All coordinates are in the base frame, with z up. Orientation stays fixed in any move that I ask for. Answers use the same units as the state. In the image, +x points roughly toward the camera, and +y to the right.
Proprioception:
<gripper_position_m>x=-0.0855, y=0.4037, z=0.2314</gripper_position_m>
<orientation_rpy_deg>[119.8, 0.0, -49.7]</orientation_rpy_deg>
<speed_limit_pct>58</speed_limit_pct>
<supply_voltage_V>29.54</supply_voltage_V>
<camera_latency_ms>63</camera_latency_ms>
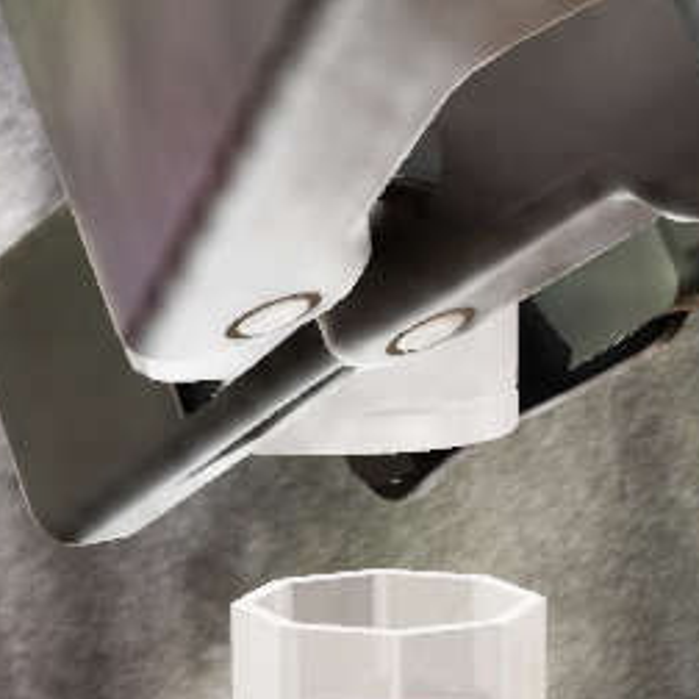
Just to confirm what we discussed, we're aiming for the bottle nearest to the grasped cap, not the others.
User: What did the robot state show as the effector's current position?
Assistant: x=-0.0855, y=0.4037, z=0.2314

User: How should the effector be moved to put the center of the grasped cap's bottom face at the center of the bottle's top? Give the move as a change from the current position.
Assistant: x=0.0000, y=0.0046, z=-0.0132
